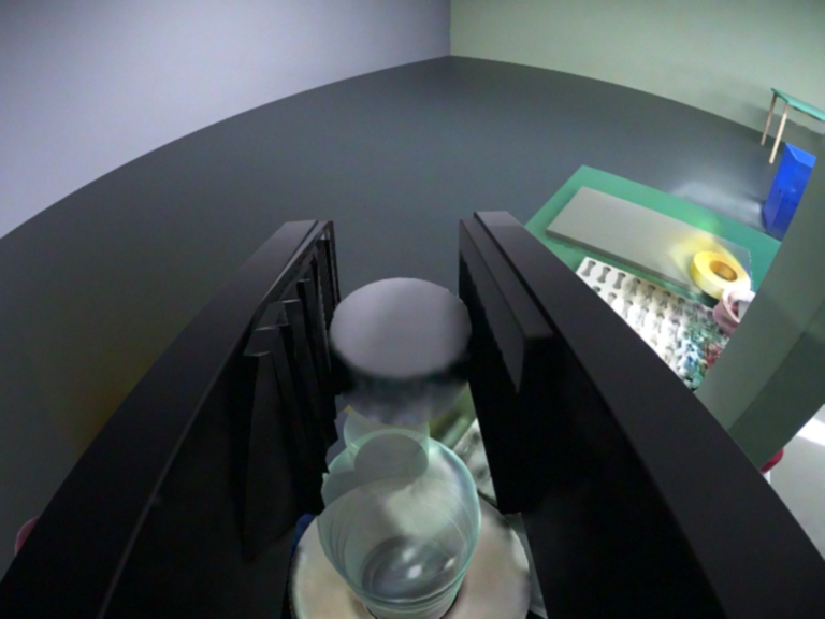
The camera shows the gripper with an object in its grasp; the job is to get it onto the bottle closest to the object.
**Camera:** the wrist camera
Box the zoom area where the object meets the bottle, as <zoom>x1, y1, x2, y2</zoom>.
<zoom>300, 220, 630, 550</zoom>
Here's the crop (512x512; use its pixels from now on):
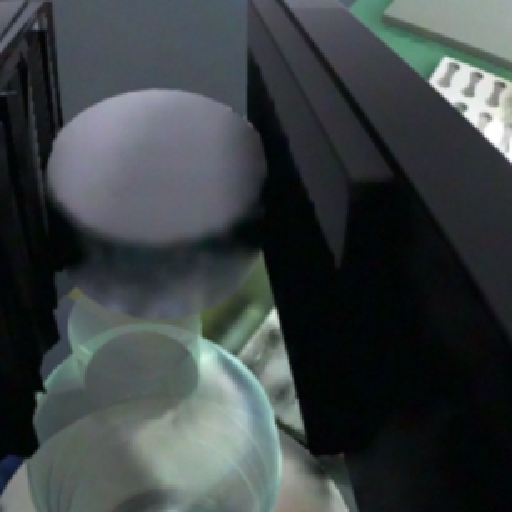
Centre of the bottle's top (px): [134, 323]
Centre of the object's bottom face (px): [159, 237]
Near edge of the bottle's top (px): [139, 382]
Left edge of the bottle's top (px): [67, 328]
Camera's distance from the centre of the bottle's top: 11.0 cm
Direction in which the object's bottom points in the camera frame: [0.01, 0.73, 0.68]
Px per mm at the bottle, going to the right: 6.1
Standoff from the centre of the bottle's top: 30.1 mm
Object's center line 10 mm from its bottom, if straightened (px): [156, 180]
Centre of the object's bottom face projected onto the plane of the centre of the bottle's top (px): [167, 357]

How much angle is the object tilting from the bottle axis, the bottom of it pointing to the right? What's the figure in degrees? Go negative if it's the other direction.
0

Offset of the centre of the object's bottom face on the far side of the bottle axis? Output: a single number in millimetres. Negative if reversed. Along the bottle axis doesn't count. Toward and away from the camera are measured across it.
-7.1

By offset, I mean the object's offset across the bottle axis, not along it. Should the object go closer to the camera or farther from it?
Farther
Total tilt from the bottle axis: 1 deg
